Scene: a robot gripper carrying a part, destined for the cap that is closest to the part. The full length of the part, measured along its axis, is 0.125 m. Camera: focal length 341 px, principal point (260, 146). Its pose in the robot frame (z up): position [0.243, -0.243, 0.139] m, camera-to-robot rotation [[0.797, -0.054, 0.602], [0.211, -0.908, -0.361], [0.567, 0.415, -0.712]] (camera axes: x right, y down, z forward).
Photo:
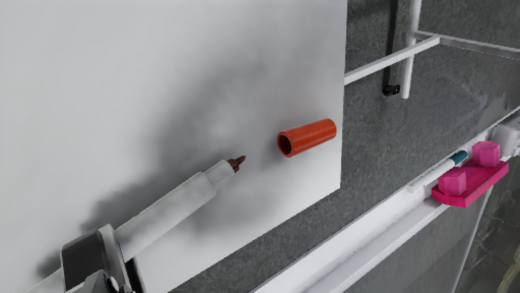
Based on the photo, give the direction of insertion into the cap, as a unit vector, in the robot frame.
[0.96, 0.27, 0.00]
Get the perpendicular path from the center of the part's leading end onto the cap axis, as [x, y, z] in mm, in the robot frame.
[0.5, -1.7, 0.6]
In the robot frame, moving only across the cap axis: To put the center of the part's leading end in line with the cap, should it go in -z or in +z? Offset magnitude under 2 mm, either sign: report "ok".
ok
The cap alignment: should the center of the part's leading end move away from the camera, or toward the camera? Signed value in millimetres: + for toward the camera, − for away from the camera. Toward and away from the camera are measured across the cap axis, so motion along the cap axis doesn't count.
-1
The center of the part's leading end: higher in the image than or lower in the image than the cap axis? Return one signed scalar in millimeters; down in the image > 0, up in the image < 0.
-2
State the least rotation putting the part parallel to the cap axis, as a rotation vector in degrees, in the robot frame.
[1, -5, -14]
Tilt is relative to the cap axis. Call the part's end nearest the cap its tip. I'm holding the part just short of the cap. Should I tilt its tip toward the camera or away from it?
Away from the camera.
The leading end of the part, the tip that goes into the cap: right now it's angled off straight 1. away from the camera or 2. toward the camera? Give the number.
2
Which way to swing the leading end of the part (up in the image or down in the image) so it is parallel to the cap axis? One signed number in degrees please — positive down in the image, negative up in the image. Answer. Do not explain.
14.7
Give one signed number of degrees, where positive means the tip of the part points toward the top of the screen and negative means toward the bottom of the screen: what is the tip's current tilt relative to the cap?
14.7
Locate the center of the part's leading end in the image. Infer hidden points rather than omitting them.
(246, 155)
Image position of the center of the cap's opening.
(284, 144)
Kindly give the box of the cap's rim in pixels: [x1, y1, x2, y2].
[278, 135, 291, 154]
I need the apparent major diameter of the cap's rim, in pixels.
20 px
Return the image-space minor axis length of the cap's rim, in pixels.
11 px
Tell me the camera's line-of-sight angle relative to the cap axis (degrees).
57.3 degrees
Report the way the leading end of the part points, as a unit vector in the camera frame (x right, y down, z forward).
[0.74, -0.54, 0.40]
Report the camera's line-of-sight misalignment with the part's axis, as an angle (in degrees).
69.3 degrees
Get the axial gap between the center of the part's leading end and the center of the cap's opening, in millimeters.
27 mm
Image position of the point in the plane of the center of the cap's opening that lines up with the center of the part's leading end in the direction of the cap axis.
(284, 141)
